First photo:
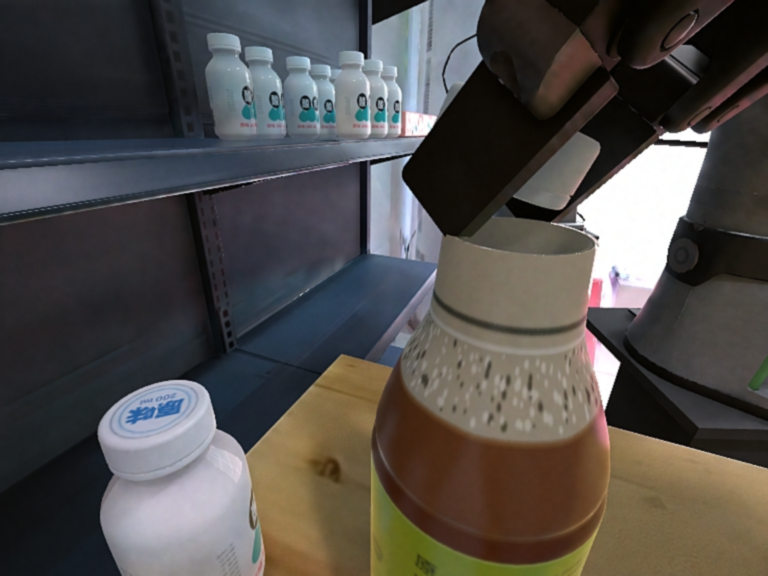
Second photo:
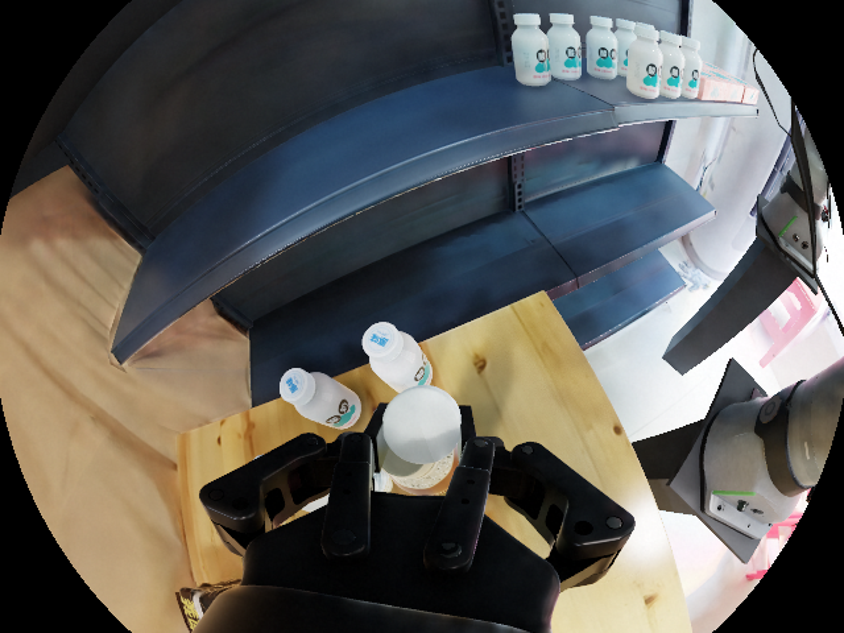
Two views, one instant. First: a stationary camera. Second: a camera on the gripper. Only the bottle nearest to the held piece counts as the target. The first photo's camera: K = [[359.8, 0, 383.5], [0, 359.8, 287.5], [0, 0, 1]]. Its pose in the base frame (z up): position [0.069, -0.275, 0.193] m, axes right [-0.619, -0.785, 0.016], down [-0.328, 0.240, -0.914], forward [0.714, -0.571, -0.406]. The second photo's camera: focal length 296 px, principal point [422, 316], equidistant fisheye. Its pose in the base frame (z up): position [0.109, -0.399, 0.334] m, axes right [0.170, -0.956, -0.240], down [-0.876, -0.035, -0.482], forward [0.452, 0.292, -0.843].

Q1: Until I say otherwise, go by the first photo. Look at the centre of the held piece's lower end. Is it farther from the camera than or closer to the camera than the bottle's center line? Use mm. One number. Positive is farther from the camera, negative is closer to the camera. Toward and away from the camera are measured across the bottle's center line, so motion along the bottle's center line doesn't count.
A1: 20.0
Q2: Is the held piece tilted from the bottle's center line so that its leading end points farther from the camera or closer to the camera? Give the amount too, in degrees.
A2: 1.5° farther
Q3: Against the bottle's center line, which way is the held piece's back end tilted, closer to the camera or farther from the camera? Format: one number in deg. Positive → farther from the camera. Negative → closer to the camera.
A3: -1.5
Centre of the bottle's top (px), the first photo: [516, 233]
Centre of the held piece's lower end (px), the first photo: [493, 174]
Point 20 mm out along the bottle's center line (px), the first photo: [533, 134]
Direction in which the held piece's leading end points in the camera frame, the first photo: [-0.35, 0.79, 0.50]
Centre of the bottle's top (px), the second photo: [401, 450]
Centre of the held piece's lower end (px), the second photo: [424, 421]
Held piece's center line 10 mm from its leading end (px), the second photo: [422, 425]
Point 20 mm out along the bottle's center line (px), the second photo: [389, 447]
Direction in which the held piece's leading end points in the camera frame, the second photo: [0.11, 0.17, 0.98]
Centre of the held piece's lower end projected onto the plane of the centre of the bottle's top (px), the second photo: [428, 424]
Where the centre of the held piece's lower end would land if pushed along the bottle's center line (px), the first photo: [488, 212]
